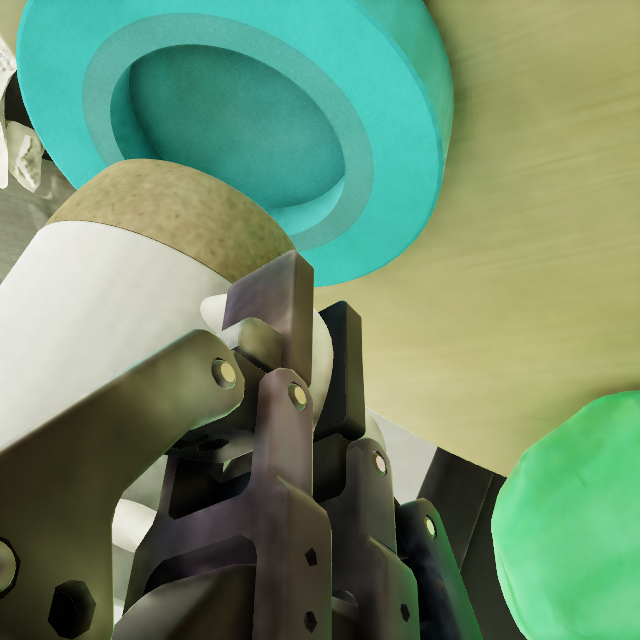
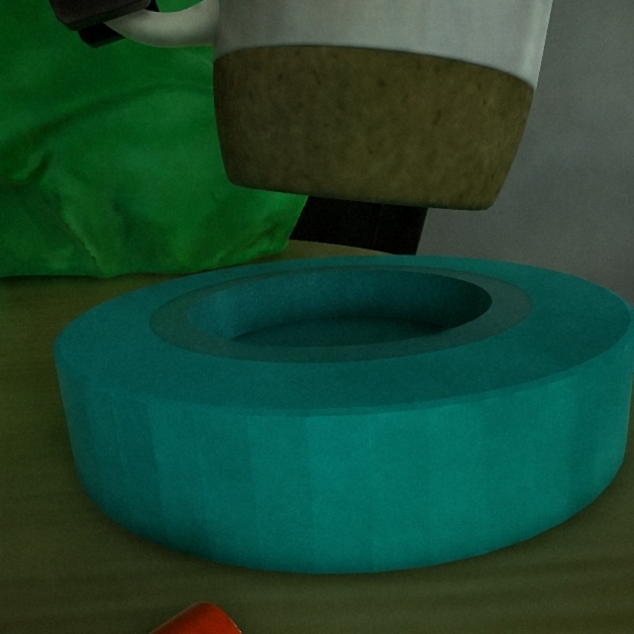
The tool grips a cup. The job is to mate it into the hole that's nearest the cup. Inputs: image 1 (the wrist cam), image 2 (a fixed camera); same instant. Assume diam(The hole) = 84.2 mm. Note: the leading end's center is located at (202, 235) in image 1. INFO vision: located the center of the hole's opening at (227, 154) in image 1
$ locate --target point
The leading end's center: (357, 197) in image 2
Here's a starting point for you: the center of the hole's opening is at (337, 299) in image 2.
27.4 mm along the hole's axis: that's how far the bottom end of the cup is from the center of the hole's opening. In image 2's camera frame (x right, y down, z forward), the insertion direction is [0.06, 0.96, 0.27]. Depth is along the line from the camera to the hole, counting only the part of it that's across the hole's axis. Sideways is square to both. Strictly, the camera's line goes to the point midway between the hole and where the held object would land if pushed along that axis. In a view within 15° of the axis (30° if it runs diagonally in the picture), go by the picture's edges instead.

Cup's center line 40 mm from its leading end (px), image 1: (148, 333)
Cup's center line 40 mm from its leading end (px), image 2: (374, 48)
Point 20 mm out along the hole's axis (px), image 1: (208, 195)

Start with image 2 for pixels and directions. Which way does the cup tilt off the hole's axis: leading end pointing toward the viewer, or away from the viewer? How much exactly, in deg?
Toward, 2 degrees
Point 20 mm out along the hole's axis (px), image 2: (334, 228)

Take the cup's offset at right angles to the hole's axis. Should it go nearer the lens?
Yes

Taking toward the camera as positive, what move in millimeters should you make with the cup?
10.4 mm
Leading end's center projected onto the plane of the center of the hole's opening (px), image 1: (226, 180)

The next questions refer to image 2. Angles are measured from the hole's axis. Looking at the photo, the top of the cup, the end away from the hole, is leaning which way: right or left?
right
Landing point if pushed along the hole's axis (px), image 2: (361, 289)
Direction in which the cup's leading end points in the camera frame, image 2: [-0.10, 0.97, 0.24]

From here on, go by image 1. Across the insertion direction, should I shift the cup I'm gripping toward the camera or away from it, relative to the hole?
I should shift it toward the camera.

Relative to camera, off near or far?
Far
